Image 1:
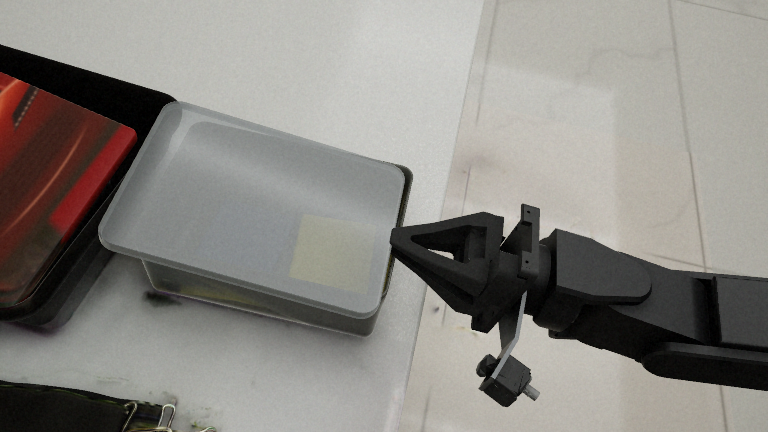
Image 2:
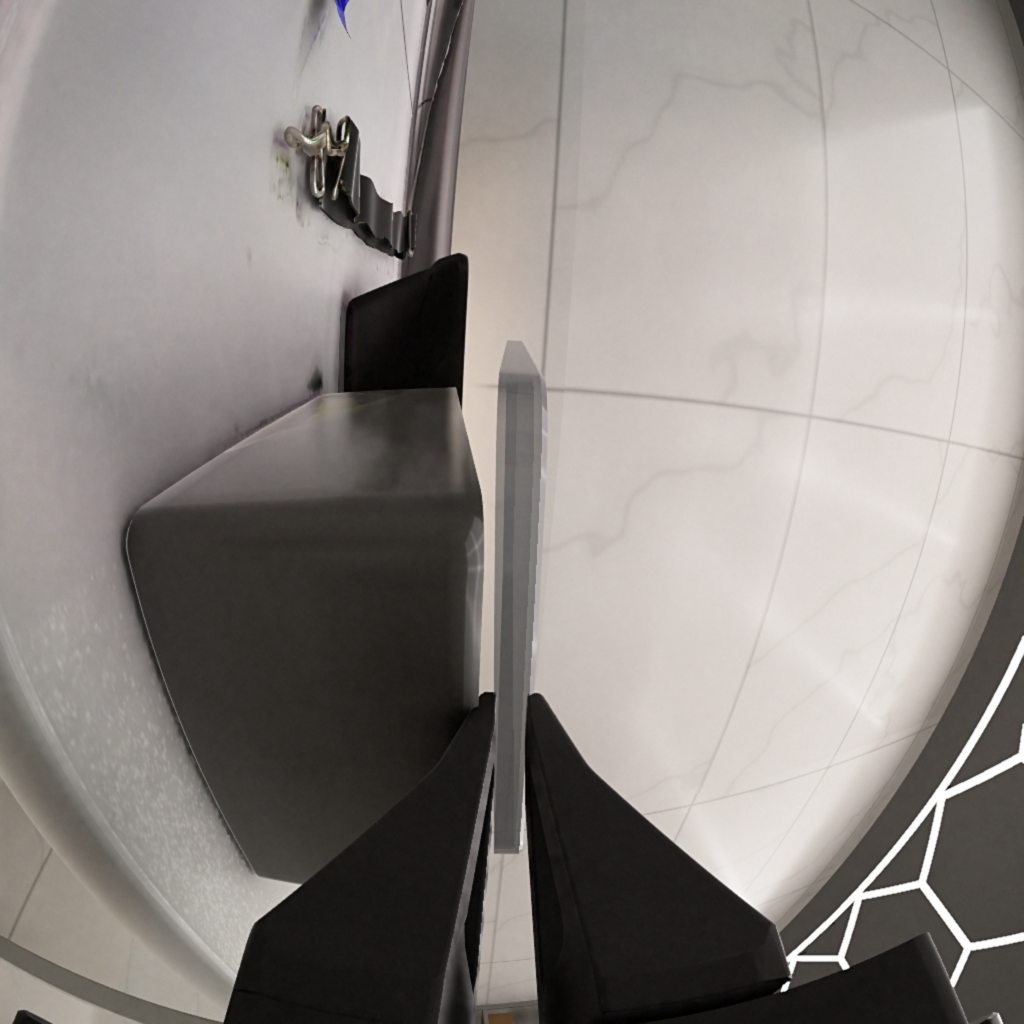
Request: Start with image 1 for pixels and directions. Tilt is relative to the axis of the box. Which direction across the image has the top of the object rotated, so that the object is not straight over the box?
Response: Right

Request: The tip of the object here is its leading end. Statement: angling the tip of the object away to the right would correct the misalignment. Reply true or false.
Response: true

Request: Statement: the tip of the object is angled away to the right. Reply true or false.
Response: false

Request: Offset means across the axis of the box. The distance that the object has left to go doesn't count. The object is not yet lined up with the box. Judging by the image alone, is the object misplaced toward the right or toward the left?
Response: Toward the left

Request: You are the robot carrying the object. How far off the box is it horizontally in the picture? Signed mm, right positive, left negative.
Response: -13 mm

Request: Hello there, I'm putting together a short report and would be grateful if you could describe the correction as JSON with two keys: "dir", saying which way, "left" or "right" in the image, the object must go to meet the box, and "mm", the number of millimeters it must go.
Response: {"dir": "right", "mm": 13}

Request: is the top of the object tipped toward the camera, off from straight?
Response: yes

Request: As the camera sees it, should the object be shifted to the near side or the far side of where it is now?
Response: the far side
